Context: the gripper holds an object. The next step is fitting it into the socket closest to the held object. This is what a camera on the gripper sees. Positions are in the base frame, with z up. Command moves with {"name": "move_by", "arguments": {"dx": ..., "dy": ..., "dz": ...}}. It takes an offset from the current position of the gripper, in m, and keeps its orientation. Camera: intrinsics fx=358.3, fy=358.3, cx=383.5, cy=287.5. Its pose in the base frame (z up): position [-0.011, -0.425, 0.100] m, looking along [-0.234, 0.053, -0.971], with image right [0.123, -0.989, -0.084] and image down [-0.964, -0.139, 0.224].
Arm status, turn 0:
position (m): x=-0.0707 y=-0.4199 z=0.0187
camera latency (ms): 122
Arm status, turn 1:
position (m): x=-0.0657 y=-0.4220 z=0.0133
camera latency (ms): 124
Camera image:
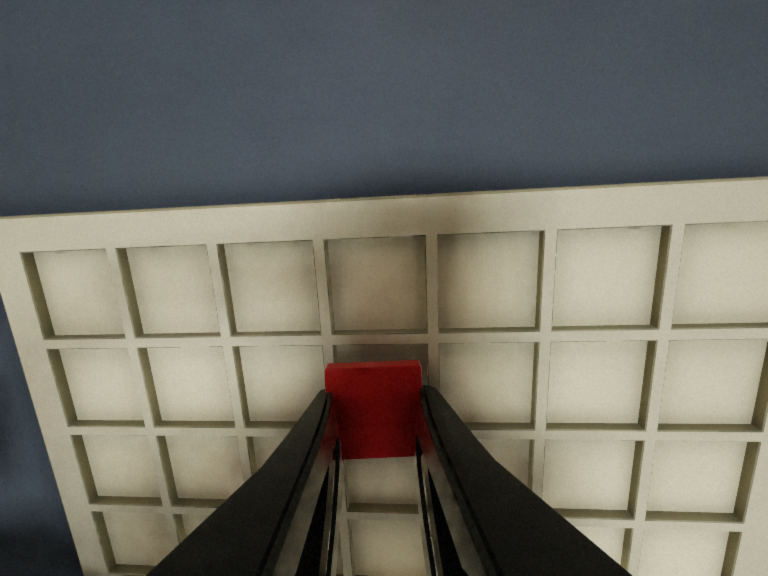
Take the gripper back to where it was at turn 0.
{"name": "move_by", "arguments": {"dx": -0.0050, "dy": 0.0021, "dz": 0.0054}}

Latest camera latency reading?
124 ms

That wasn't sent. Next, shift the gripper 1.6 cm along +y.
{"name": "move_by", "arguments": {"dx": 0.0000, "dy": 0.0160, "dz": 0.0000}}
